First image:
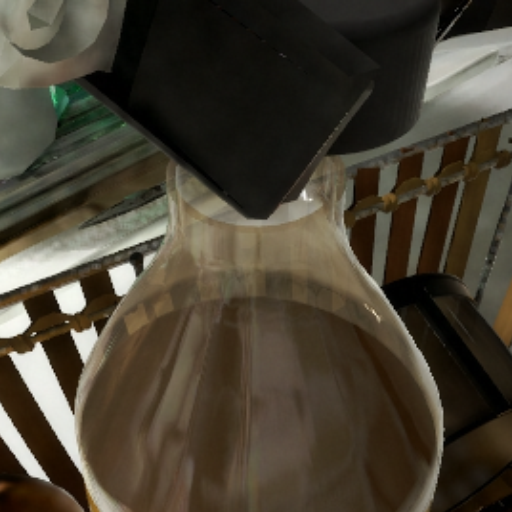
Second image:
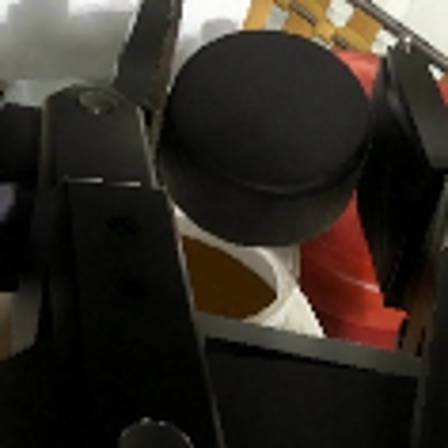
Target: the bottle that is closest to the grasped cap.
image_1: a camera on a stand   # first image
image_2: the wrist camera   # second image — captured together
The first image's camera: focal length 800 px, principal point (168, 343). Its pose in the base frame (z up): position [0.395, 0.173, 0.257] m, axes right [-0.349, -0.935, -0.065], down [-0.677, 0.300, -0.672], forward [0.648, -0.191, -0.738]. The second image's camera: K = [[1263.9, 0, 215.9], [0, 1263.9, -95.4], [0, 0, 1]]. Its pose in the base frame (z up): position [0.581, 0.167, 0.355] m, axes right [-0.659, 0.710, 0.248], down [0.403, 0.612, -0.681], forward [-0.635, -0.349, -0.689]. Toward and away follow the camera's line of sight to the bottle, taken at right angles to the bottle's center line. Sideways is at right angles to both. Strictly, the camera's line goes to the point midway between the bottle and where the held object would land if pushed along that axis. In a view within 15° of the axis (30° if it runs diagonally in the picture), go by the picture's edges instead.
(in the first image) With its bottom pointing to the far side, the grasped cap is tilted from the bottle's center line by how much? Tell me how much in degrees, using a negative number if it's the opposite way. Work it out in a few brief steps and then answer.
If it were straight, the grasped cap would be seen about 59° from end-on
It's seen about 64° from end-on
Its tail end leans 64 - 59 = 5° to the far side, so its bottom points to the near side
So: -5
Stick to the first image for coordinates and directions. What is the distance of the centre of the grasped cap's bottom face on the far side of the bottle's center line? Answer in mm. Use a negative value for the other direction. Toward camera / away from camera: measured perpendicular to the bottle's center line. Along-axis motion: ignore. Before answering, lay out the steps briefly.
The first image: bottom at (299, 95), bottle at (256, 173)
The second image: bottom at (257, 159), bottle at (217, 247)
Let g be the gap along the axis, d the offset away from the first image's camera, and s the offset to the right in the first image
s ≈ 5.2 mm
In the first image it looks 9.4 mm out along the axis: 0.81 g + 0.58 d - 0.02 s = 9.4
In the second image it looks 13.8 mm out along the axis: 0.54 g - 0.58 d + 0.61 s = 13.8
Solving: g = 14.9 mm, d = -4.4 mm
So: -4.4
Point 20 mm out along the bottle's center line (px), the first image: (259, 39)
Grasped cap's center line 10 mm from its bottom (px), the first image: (309, 14)
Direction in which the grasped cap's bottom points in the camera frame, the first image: [0.00, 0.73, 0.68]
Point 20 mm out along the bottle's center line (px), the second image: (252, 176)
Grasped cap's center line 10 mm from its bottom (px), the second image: (270, 119)
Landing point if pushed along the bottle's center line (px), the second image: (232, 211)
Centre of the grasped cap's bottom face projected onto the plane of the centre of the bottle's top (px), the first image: (293, 193)
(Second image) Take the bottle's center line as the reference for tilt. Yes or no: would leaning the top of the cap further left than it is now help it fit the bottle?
no
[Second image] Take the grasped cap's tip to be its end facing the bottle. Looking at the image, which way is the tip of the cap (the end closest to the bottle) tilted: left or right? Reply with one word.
right
